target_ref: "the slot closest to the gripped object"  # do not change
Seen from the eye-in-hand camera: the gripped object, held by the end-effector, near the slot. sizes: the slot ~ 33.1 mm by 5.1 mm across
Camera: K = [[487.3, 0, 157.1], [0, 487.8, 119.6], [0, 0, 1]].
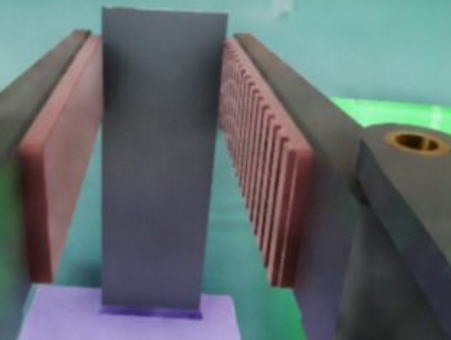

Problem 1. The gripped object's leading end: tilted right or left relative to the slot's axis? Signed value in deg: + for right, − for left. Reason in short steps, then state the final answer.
Leading end at [150, 304]
50 mm back along its center line: [157, 164]
If it were straight, that would be at [161, 159]
The difference has a component of 3.6 px left
At about 3.53 px/mm, that's 3.6 / 3.53 = 1.0 mm
Its back end leans asin(1.0 / 50) = 1° that way, so its leading end points right
Answer: 1
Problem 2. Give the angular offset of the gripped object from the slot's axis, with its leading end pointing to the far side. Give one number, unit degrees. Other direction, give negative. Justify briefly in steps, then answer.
Leading end at [150, 304]
50 mm back along its center line: [157, 164]
If it were straight, that would be at [161, 159]
The difference has a component of 4.9 px to the near side
At about 1.39 px/mm, that's 4.9 / 1.39 = 3.5 mm
Its back end leans asin(3.5 / 50) = 4° that way, so its leading end points to the far side
Answer: 4
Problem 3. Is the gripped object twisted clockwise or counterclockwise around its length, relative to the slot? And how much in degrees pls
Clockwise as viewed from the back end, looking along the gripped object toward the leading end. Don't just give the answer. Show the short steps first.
Across its leading end, its midline runs from [102, 301] to [199, 306]
Matched to the slot, that would run from [102, 302] to [199, 305]
So it's rolled about 1° clockwise
Answer: 1° clockwise
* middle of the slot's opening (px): [150, 311]
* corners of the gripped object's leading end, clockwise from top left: [102, 298], [199, 303], [199, 309], [101, 304]
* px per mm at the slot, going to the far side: 2.1
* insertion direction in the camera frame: [-0.07, 0.95, 0.31]
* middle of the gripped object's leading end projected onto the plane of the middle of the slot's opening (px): [150, 311]
